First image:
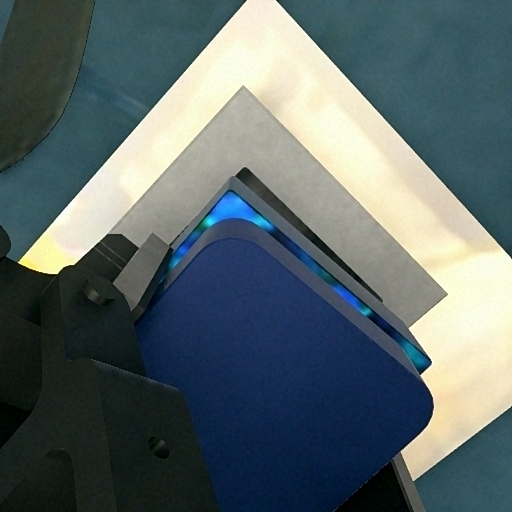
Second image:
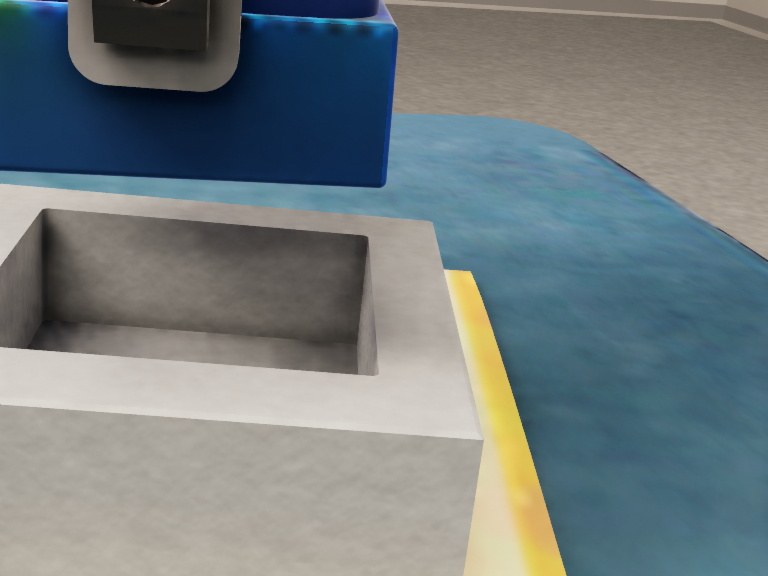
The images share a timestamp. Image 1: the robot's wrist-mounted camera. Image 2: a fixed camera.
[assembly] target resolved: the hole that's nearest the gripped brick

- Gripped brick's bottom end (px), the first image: (245, 333)
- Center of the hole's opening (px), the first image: (247, 303)
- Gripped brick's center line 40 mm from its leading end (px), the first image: (245, 418)
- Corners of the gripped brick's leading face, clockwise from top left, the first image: (232, 173), (404, 322), (256, 466), (86, 344)
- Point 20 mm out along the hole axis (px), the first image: (247, 330)
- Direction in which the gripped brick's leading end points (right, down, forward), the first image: [-0.02, -0.29, 0.96]
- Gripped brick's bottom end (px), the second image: (180, 122)
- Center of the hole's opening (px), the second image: (188, 281)
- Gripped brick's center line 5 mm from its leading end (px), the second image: (180, 93)
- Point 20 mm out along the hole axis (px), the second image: (193, 172)
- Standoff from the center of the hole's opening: 29.2 mm
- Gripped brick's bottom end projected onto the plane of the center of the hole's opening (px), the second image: (173, 285)
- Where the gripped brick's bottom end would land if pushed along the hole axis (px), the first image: (246, 293)
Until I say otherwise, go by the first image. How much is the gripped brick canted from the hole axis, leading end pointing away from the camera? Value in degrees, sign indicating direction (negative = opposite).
2
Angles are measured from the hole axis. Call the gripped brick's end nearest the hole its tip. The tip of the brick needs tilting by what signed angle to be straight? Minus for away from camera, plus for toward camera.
+2°
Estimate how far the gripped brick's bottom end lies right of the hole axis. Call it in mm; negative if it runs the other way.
-0.4
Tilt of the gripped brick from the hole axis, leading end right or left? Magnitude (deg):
Left, 1°
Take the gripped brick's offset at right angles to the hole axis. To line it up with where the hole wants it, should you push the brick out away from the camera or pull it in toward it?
Push out
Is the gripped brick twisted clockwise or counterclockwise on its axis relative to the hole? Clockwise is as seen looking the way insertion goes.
Counterclockwise
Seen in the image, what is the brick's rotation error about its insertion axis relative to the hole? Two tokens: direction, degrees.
anticlockwise 3
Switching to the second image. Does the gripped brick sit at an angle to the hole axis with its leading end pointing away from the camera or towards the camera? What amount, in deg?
Away, 1°
